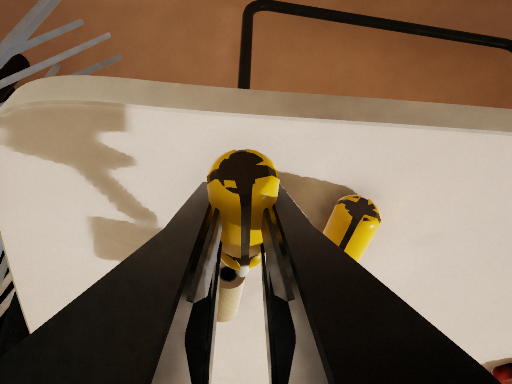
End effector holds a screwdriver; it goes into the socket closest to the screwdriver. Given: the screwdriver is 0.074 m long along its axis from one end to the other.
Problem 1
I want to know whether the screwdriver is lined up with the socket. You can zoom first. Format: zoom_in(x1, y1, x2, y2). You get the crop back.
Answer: zoom_in(210, 200, 310, 300)
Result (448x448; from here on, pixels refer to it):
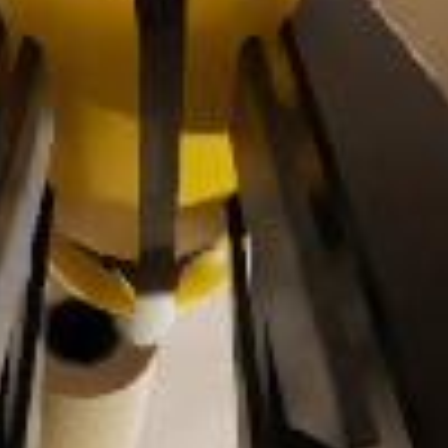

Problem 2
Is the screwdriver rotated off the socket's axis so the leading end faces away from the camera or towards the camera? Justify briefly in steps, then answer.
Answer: If it were straight, the screwdriver would be seen about 36° from end-on
It's seen about 18° from end-on
Its back end leans 36 - 18 = 18° towards the camera, so its leading end points away from the camera
So: away

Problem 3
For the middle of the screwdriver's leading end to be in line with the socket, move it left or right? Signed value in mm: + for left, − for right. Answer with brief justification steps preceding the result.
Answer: Leading end at (143, 328), socket at (80, 330)
Gap along the axis ≈ 1.2 mm
Pushed straight in, it lands at (141, 337)
Its miss has a component of 61.6 px right
Scale that way ≈ 11.27 px/mm
Offset = 61.6 / 11.27 = 5.5 mm
So: 5.5

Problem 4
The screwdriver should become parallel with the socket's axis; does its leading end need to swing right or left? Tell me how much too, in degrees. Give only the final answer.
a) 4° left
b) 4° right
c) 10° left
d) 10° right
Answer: a
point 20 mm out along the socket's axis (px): (106, 186)
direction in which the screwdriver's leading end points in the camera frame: [-0.03, 0.50, 0.87]
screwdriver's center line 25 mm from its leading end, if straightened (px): (184, 144)
